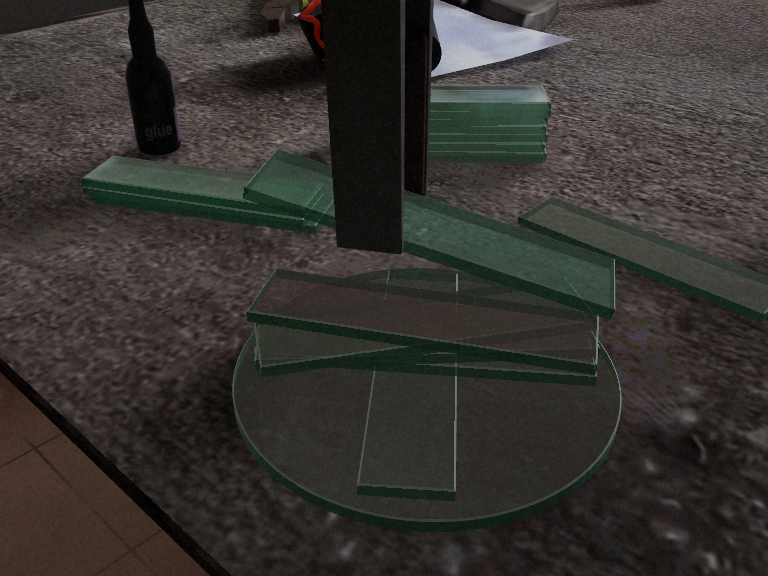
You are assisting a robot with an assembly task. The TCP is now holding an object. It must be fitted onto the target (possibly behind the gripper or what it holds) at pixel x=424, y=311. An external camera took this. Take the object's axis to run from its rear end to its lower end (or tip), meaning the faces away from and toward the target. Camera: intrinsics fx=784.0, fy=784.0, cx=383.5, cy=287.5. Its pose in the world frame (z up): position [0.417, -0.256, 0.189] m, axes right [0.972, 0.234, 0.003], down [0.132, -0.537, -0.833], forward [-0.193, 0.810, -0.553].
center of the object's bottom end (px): (432, 234)
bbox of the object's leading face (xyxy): [242, 159, 610, 320]
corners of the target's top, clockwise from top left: (276, 268), (599, 311), (598, 363), (247, 312)
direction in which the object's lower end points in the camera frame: [-0.22, 0.77, 0.60]
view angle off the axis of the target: 54.7 deg
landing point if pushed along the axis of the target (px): (429, 314)
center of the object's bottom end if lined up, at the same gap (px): (427, 232)
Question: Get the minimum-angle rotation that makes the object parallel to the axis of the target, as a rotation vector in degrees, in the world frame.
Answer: [-1, -13, 0]
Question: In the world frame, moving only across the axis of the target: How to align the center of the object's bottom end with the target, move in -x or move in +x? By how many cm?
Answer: -x, 0.21 cm
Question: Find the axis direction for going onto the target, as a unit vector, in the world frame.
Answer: [0.00, 0.00, -1.00]
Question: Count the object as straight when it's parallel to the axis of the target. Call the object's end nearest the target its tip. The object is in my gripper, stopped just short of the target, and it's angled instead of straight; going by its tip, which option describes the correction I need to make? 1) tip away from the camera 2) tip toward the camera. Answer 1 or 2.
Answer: 2
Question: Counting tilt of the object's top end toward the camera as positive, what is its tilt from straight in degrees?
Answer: 3.3°
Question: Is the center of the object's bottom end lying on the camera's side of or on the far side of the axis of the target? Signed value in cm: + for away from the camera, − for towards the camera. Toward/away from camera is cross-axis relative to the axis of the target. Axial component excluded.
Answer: -0.16
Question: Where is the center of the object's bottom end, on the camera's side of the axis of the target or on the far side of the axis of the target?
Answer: camera's side
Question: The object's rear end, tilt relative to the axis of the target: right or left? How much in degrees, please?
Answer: right, 13.0 deg
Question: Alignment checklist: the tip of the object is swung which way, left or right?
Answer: left
